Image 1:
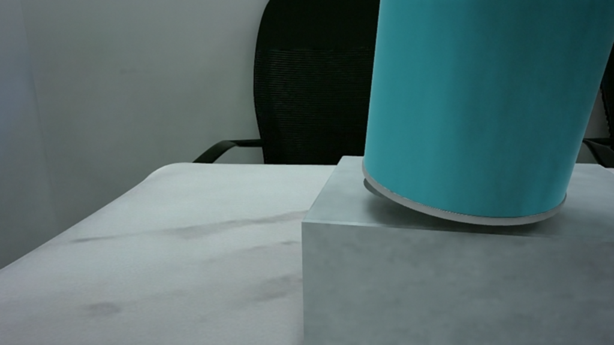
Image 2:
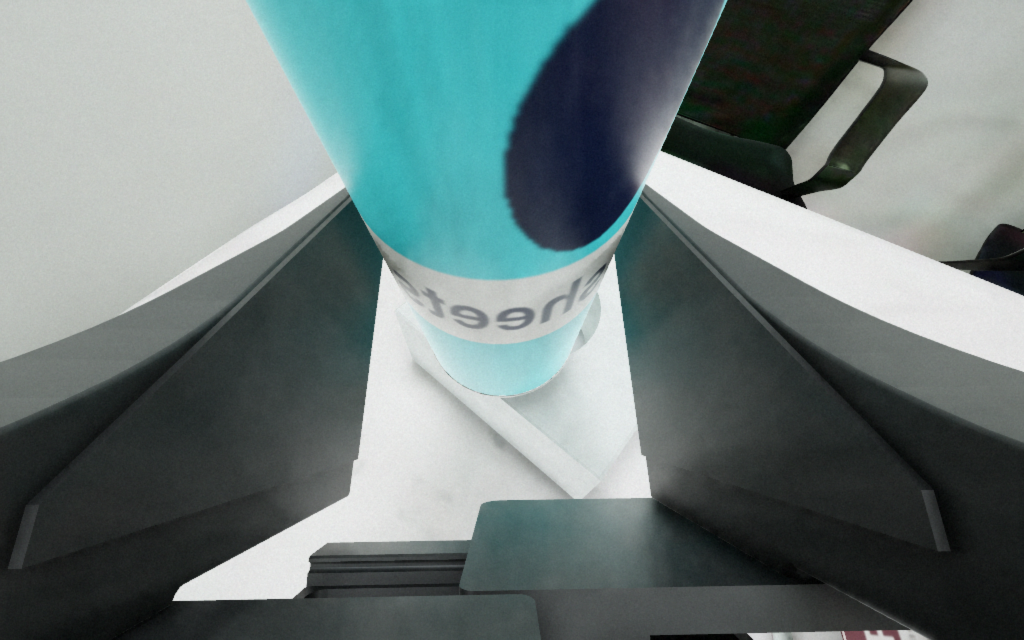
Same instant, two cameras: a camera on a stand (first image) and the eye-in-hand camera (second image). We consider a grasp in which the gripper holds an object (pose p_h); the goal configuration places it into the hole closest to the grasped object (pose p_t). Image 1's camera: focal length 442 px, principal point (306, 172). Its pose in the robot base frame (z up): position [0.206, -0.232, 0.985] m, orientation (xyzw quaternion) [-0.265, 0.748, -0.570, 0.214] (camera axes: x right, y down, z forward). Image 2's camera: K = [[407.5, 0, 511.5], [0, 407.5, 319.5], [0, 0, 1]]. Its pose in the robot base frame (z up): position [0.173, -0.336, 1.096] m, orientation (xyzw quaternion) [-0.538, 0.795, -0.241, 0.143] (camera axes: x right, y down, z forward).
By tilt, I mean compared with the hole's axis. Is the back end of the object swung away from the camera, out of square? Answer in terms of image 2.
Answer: No

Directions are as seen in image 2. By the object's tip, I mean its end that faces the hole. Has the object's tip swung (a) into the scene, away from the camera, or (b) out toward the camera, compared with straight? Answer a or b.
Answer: a

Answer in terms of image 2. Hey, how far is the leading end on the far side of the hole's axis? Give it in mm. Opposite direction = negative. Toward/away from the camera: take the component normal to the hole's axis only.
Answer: -21.2
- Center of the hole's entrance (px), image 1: (445, 183)
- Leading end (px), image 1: (457, 176)
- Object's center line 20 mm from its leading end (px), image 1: (469, 117)
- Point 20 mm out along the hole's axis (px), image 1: (449, 133)
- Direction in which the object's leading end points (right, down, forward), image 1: [-0.04, 0.91, 0.41]
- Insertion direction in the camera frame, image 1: [0.02, 0.97, 0.26]
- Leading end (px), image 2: (502, 325)
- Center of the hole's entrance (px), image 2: (534, 301)
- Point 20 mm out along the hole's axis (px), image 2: (538, 275)
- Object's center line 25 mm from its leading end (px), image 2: (501, 300)
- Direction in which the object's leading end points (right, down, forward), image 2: [-0.01, 0.39, 0.92]
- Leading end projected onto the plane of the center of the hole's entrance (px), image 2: (502, 337)
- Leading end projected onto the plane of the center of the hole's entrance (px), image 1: (455, 205)
